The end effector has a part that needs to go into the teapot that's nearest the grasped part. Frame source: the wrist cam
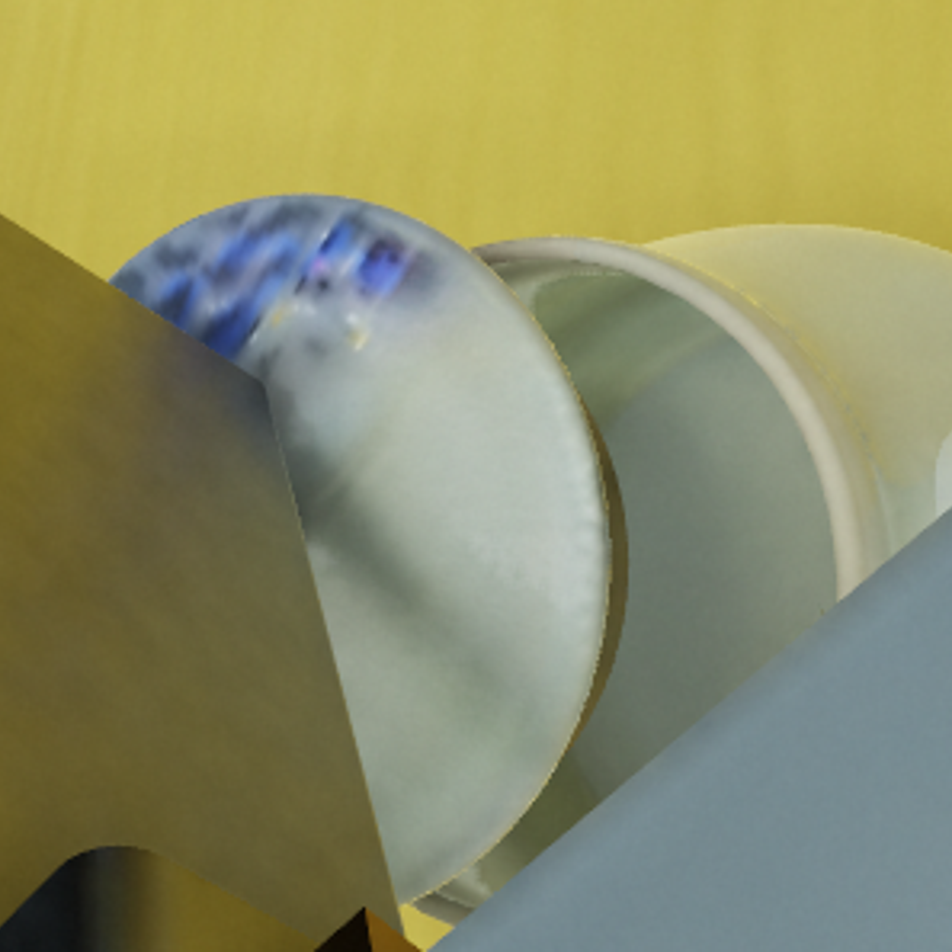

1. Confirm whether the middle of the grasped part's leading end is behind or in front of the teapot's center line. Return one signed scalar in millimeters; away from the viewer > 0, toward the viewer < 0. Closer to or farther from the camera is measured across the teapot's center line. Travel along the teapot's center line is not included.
+13

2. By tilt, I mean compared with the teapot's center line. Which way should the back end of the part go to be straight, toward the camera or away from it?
Away from the camera, by 5°.

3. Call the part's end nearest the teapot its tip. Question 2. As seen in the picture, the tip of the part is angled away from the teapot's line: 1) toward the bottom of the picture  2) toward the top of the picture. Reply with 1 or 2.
2
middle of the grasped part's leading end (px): [360, 554]
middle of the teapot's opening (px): [499, 574]
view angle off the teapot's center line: 33 deg
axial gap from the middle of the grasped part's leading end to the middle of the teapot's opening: 3 mm
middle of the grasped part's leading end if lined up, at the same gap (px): [482, 572]
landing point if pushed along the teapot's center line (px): [378, 557]
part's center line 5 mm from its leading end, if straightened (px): [327, 549]
